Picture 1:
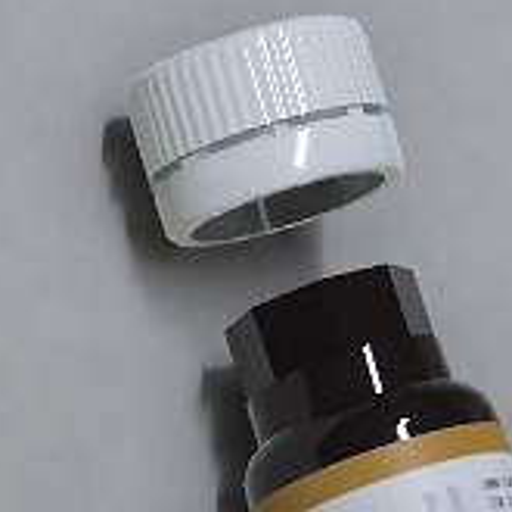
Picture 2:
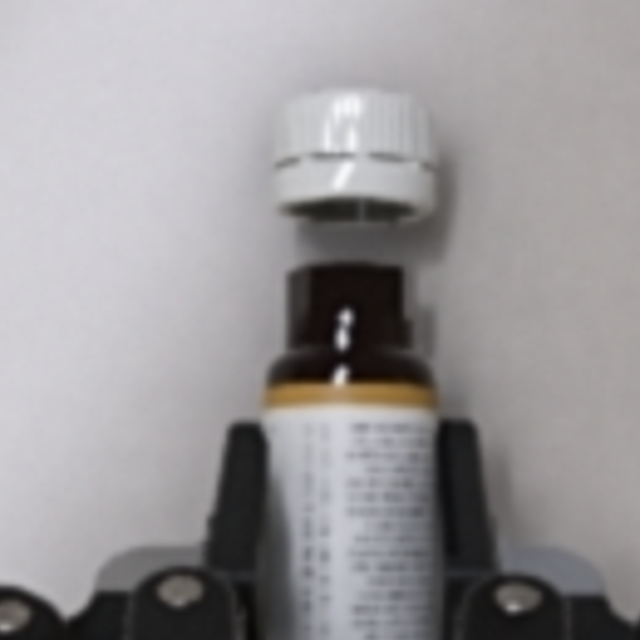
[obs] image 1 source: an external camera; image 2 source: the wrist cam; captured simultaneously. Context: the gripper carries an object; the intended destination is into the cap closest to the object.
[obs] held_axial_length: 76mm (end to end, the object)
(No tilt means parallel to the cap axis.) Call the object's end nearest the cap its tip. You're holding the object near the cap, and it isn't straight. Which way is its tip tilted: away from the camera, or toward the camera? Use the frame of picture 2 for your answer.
away
